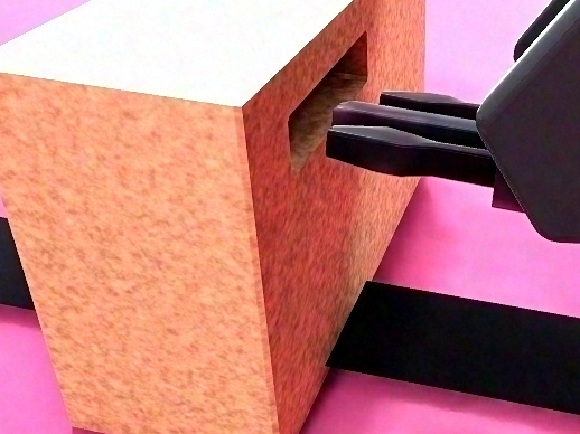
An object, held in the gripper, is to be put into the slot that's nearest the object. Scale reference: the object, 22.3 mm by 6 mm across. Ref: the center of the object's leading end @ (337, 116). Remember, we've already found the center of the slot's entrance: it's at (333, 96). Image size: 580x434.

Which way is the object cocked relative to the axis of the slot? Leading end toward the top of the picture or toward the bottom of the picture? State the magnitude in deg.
up, 1°
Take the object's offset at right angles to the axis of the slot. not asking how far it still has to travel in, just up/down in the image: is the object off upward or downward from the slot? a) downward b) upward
a
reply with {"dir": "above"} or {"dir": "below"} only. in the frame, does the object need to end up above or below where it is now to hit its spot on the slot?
{"dir": "above"}
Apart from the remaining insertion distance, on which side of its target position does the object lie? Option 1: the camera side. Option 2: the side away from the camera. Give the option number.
1
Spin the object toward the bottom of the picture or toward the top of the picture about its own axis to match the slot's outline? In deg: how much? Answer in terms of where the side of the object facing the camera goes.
down, 15°
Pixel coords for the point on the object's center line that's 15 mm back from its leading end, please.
(464, 137)
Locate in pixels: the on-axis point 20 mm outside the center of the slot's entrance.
(492, 119)
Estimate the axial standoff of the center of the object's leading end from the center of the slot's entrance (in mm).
2.9 mm
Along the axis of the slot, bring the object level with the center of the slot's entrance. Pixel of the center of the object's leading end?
(312, 112)
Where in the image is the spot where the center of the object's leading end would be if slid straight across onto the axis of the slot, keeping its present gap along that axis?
(356, 99)
